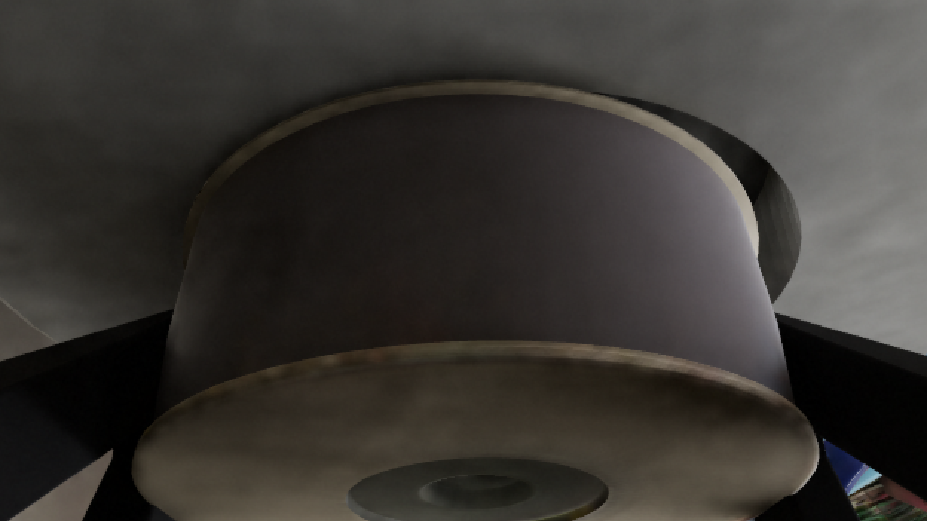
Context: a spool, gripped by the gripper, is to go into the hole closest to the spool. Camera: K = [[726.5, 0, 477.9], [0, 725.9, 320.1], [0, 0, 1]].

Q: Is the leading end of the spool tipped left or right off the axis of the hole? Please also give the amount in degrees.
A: left, 1°
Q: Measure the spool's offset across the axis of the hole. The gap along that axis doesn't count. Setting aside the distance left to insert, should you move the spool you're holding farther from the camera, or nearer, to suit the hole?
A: Farther
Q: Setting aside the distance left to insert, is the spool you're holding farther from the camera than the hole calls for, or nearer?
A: Nearer
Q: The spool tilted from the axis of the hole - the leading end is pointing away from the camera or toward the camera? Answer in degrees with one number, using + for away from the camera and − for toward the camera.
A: 1
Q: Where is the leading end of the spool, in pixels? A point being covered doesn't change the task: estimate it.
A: [472, 294]
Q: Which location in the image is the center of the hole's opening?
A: [516, 295]
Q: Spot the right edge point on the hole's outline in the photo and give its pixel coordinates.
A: [785, 287]
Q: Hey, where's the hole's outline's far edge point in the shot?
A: [514, 401]
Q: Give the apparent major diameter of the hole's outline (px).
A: 563 px
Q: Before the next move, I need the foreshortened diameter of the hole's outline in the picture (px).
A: 311 px
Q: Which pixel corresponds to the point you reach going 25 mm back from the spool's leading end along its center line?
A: [477, 487]
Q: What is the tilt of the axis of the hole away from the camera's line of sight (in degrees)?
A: 58°
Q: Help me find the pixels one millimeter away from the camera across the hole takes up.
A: 4.0
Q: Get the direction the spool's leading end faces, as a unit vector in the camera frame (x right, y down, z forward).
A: [-0.03, -0.86, 0.51]
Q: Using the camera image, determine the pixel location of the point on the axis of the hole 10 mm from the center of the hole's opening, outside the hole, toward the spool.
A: [519, 363]
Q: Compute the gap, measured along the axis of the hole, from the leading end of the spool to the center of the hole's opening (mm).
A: 2.0 mm
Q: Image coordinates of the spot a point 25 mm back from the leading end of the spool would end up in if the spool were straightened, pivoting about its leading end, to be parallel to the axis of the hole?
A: [474, 488]
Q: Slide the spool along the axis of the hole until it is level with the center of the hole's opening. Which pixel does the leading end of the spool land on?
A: [472, 280]
